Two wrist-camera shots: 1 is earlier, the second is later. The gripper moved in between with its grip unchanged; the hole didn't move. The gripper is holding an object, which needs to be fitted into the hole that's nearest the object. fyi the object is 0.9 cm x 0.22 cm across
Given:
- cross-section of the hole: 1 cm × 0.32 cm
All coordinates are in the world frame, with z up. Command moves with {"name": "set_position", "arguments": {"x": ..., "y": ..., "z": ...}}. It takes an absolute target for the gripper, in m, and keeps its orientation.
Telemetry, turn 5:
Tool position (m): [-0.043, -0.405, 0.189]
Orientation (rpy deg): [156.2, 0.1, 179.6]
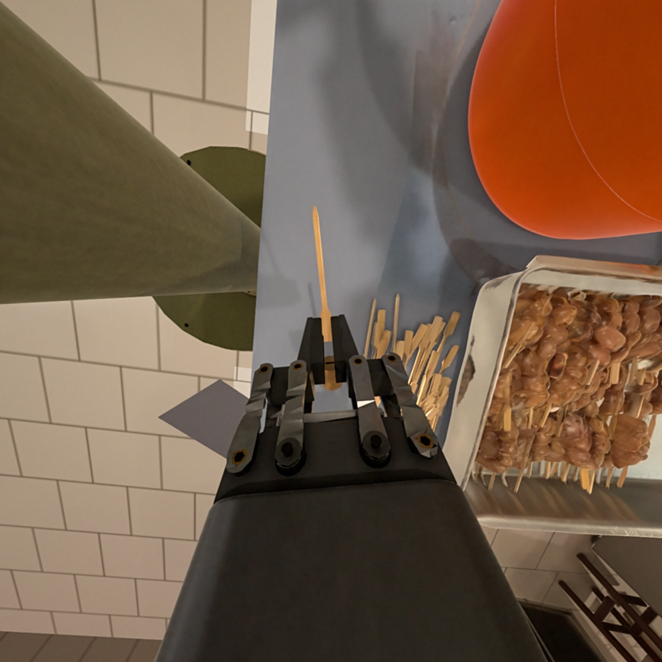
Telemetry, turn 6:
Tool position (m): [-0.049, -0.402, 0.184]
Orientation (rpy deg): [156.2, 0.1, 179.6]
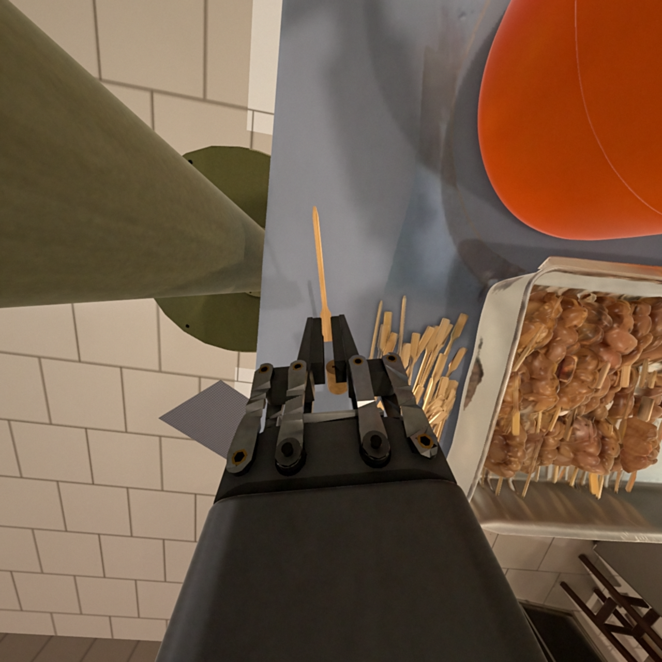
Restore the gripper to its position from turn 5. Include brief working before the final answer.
Now at [-0.049, -0.402, 0.184]
Move by [0.006, -0.003, 0.005]
x: -0.049 + 0.006 = -0.043
y: -0.402 - 0.003 = -0.405
z: 0.184 + 0.005 = 0.189
=> {"name": "set_position", "arguments": {"x": -0.043, "y": -0.405, "z": 0.189}}

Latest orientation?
[156.2, 0.1, 179.6]
